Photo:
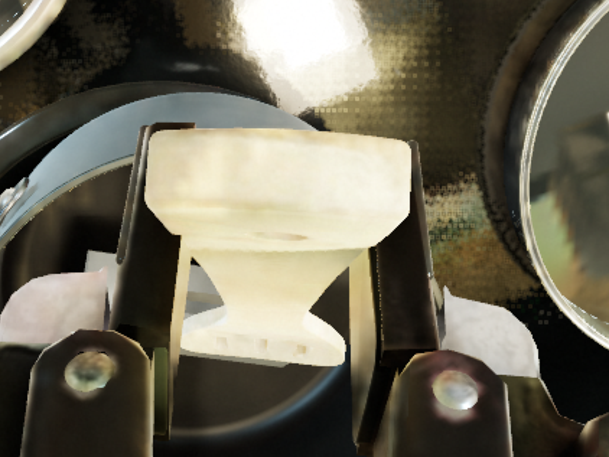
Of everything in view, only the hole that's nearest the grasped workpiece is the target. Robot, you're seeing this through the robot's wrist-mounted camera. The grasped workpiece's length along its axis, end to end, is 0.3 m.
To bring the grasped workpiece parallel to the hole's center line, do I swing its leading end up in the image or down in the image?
Down
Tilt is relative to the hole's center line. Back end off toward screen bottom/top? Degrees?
Toward screen bottom, 3°
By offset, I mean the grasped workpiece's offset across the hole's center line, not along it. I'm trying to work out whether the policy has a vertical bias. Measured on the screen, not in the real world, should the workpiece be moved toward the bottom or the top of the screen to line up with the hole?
Top
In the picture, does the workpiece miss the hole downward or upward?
It misses downward in the picture.
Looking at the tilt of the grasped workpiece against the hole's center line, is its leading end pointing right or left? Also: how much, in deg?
9 degrees right
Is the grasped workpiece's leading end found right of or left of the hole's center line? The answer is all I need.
Right
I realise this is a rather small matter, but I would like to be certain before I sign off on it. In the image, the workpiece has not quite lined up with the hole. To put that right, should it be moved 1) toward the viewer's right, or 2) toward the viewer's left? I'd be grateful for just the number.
2
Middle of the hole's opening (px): (208, 304)
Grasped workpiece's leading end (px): (259, 351)
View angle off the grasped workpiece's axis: 4 degrees
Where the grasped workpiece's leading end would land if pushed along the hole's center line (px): (258, 352)
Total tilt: 9 degrees
